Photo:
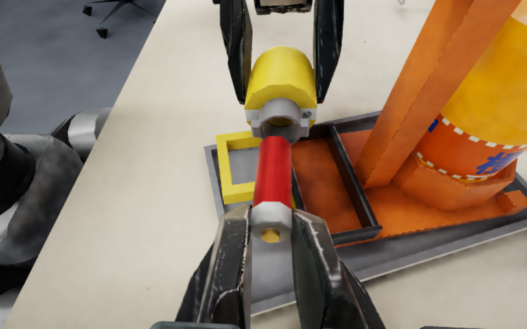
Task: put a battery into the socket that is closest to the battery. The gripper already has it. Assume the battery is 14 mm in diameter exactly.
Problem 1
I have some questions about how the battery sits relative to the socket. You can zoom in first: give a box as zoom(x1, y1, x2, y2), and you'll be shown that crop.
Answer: zoom(180, 90, 350, 260)
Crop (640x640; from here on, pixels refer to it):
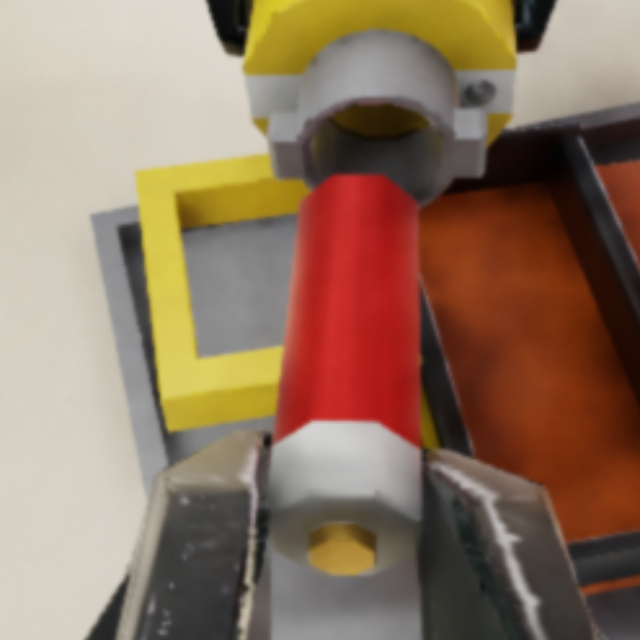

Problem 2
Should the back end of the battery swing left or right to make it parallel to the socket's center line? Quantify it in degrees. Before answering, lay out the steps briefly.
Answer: Leading end at (359, 215)
30 mm back along its center line: (349, 415)
If it were straight, that would be at (347, 429)
The difference has a component of 1.0 px right
At about 9.92 px/mm, that's 1.0 / 9.92 = 0.1 mm
Its back end leans asin(0.1 / 30) = 0° that way
=> 0 degrees

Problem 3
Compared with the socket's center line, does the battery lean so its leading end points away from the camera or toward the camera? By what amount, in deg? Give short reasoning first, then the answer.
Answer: If it were straight, the battery would be seen about 46° from end-on
It's seen about 42° from end-on
Its back end leans 46 - 42 = 4° toward the camera, so its leading end points away from the camera
=> 4 degrees away

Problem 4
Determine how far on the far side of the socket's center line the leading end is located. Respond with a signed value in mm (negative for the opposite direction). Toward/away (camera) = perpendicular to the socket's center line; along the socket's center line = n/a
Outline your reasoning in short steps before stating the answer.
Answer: Leading end at (359, 215), socket at (376, 159)
Gap along the axis ≈ 4.6 mm
Pushed straight in, it lands at (360, 188)
Its miss has a component of 29.8 px away from the camera
Scale that way ≈ 5.95 px/mm
Offset = 29.8 / 5.95 = 5.0 mm
=> +5.0
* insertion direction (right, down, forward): [0.07, -0.77, 0.64]
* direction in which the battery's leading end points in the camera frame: [0.06, -0.71, 0.70]
